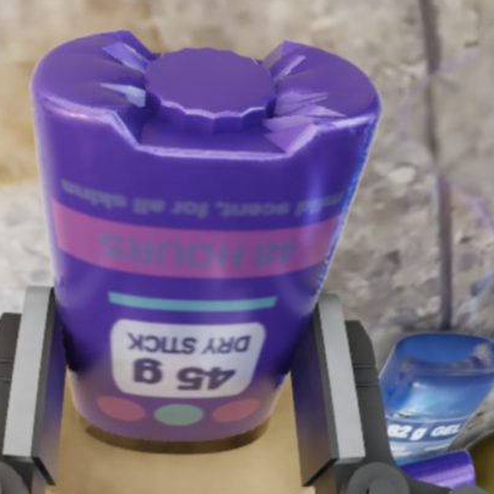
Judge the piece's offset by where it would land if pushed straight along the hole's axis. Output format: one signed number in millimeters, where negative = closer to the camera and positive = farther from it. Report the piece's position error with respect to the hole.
-2.4
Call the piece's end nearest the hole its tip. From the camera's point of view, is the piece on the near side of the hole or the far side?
The near side.
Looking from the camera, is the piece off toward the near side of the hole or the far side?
Near side
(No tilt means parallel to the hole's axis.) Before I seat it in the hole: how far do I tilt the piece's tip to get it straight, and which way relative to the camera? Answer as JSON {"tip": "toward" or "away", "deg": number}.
{"tip": "toward", "deg": 9}
